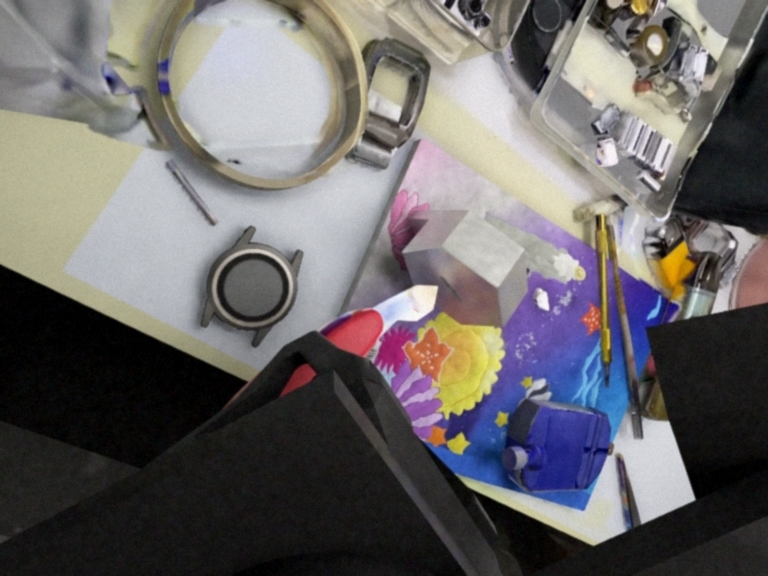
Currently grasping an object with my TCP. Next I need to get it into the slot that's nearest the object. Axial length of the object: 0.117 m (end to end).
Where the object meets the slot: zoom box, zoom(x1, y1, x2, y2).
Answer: zoom(360, 220, 510, 370)
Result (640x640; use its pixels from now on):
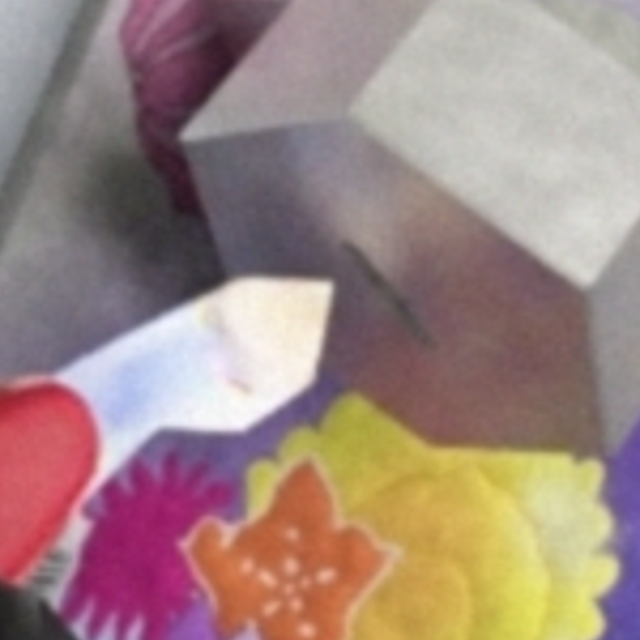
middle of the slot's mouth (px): [391, 297]
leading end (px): [332, 283]
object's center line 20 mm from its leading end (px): [189, 394]
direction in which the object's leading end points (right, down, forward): [0.74, -0.54, 0.39]
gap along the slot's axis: 2.3 mm
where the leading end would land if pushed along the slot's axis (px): [344, 267]

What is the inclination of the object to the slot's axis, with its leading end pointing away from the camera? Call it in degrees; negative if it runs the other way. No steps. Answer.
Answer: 2

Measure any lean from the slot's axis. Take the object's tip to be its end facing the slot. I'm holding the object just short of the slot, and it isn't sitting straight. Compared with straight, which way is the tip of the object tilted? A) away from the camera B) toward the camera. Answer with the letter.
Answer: A

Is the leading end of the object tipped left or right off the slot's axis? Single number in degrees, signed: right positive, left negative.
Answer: 13

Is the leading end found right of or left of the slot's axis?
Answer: left

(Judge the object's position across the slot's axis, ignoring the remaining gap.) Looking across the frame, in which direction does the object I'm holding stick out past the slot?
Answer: To the left.
